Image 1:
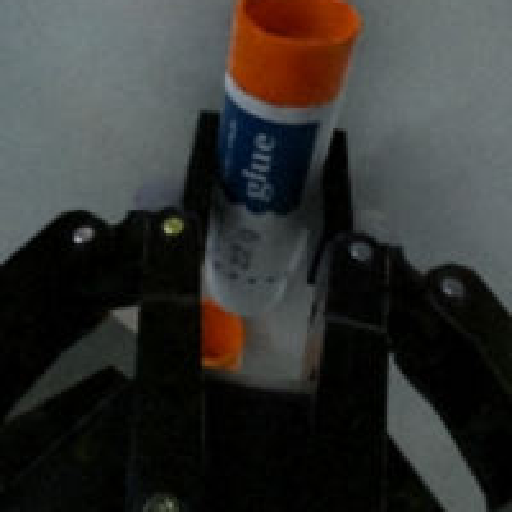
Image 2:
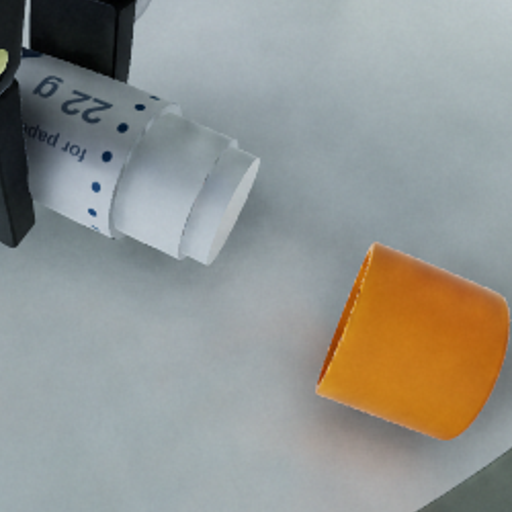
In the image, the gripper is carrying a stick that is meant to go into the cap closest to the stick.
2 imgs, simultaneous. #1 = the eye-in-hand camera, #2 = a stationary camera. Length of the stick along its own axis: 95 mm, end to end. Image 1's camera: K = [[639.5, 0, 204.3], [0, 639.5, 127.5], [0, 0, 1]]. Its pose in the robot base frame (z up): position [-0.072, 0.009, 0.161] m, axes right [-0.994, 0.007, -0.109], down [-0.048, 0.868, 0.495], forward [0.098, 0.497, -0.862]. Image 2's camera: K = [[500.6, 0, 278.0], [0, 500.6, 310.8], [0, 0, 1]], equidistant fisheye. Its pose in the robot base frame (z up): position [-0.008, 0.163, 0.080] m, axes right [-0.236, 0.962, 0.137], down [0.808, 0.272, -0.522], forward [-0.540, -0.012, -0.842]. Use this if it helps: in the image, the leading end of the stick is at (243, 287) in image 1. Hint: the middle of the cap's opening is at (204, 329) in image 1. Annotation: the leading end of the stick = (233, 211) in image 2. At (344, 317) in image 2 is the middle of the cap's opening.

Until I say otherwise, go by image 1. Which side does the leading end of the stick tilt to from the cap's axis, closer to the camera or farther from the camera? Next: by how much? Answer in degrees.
farther, 8°
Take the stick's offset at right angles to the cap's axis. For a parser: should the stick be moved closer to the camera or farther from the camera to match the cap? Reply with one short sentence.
It should be moved farther from the camera.
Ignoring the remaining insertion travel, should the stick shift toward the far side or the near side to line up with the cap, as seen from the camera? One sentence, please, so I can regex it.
It should shift toward the far side.
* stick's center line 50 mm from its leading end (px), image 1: (267, 167)
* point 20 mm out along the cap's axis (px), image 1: (211, 285)
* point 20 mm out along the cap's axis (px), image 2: (235, 274)
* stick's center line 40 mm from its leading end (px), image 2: (51, 130)
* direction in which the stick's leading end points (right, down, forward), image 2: [0.90, 0.43, 0.05]
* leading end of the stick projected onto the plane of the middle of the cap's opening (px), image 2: (365, 261)
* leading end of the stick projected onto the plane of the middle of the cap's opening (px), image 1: (233, 343)
